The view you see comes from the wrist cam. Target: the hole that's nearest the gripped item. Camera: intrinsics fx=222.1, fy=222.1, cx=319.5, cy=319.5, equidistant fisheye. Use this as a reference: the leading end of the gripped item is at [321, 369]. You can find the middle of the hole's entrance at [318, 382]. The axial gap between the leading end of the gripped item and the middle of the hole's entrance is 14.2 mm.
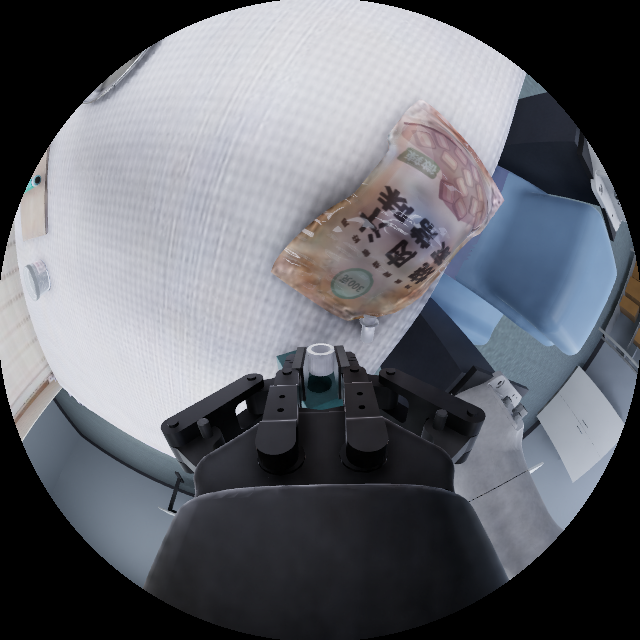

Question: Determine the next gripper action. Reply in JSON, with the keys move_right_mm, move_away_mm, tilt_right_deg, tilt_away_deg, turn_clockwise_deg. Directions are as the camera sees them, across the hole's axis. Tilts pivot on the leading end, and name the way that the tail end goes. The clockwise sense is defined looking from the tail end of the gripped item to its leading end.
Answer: {"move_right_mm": -1.7, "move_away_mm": 0.6, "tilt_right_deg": 1, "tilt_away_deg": -13, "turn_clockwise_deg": 0}
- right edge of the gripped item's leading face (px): [334, 369]
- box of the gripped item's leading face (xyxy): [307, 363, 334, 376]
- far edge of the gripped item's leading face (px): [321, 363]
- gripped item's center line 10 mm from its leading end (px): [320, 357]
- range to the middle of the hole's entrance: 17.0 cm
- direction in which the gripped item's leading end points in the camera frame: [0.01, 0.96, 0.29]
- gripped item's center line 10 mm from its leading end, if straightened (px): [321, 359]
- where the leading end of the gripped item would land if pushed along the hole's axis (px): [320, 383]
